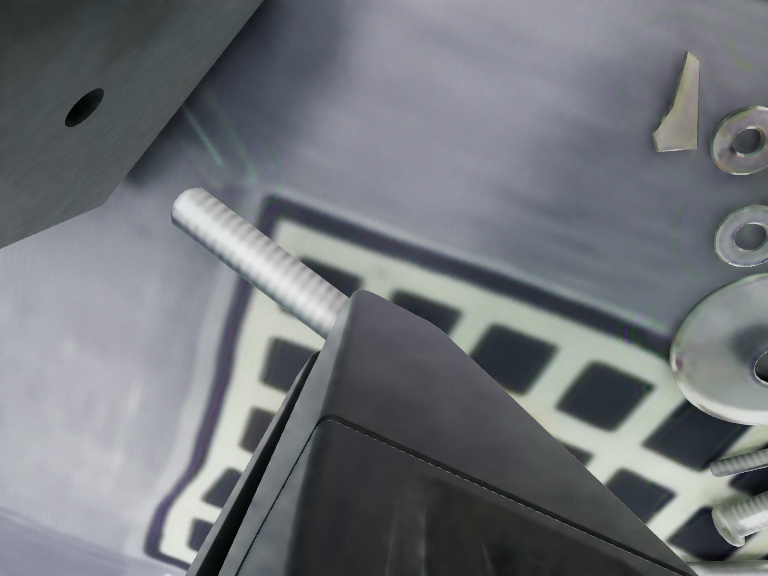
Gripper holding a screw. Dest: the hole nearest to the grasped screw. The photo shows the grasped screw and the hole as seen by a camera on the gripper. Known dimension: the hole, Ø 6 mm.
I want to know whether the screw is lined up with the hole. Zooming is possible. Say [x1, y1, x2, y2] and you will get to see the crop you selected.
[0, 0, 420, 420]
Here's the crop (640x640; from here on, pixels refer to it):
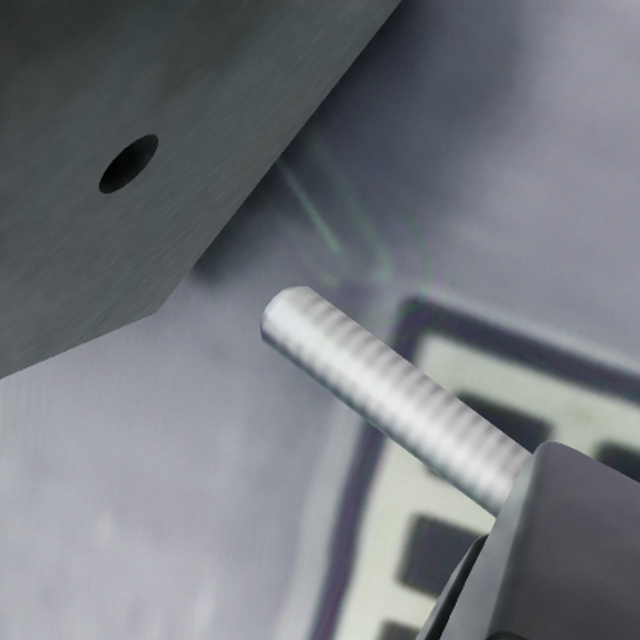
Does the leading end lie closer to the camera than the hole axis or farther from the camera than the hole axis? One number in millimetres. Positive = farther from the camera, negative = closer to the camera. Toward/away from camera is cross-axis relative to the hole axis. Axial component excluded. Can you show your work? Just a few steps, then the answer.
Leading end at (278, 309), hole at (129, 164)
Gap along the axis ≈ 15.9 mm
Pushed straight in, it lands at (107, 159)
Its miss has a component of 18.9 px closer to the camera
Scale that way ≈ 4.88 px/mm
Offset = 18.9 / 4.88 = 3.9 mm
Answer: -3.9
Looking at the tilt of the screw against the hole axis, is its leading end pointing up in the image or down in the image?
down
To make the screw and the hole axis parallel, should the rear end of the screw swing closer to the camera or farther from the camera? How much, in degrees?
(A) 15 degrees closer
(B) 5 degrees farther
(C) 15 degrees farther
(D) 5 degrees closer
C
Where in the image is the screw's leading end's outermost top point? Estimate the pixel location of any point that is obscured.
(301, 281)
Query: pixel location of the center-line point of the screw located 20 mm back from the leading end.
(486, 465)
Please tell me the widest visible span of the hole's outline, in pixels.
79 px
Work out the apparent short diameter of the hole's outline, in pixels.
28 px
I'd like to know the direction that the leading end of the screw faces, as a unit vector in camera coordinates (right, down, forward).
[-0.80, -0.60, 0.06]
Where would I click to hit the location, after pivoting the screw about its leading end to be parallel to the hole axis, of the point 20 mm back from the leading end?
(474, 480)
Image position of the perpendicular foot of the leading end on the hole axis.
(290, 306)
